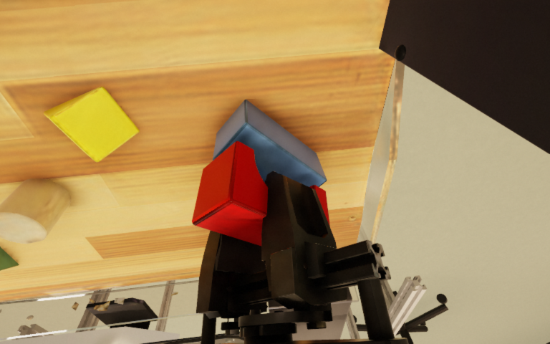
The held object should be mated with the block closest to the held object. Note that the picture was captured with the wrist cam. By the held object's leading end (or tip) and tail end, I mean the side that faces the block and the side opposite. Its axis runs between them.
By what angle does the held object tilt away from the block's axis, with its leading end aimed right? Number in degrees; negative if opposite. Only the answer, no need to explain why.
8
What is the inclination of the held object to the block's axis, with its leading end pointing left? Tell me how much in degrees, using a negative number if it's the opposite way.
-8
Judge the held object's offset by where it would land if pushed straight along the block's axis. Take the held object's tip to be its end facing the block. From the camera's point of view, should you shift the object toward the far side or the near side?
The far side
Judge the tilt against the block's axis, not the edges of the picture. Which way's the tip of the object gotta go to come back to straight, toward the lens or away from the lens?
Away
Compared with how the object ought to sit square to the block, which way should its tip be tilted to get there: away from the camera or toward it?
Away from the camera
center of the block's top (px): [273, 171]
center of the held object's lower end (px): [268, 180]
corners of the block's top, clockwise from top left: [246, 121], [328, 180], [293, 208], [211, 161]
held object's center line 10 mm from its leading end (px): [267, 197]
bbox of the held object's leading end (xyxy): [202, 139, 326, 208]
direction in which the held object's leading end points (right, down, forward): [0.01, -0.81, 0.58]
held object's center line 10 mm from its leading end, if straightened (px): [269, 194]
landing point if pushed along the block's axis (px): [266, 170]
